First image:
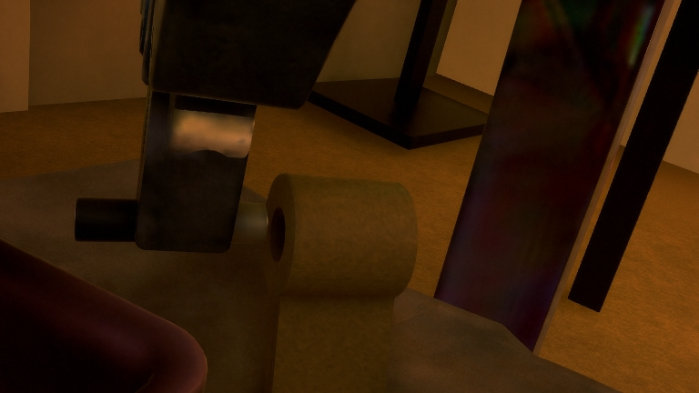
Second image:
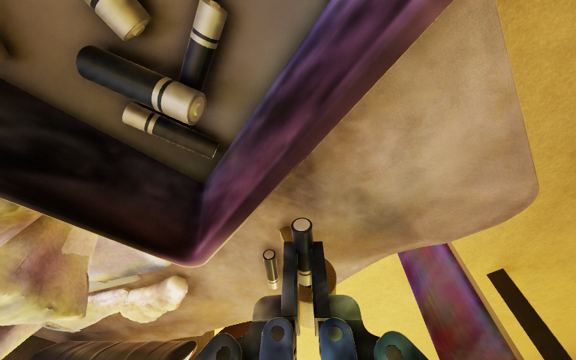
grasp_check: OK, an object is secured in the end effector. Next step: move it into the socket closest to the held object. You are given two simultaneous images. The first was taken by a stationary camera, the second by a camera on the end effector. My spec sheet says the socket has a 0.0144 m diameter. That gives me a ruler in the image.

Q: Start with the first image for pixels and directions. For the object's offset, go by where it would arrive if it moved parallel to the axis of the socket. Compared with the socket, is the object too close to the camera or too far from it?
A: Too close

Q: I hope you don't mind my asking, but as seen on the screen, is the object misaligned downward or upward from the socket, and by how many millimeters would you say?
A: Upward, 2.7 mm
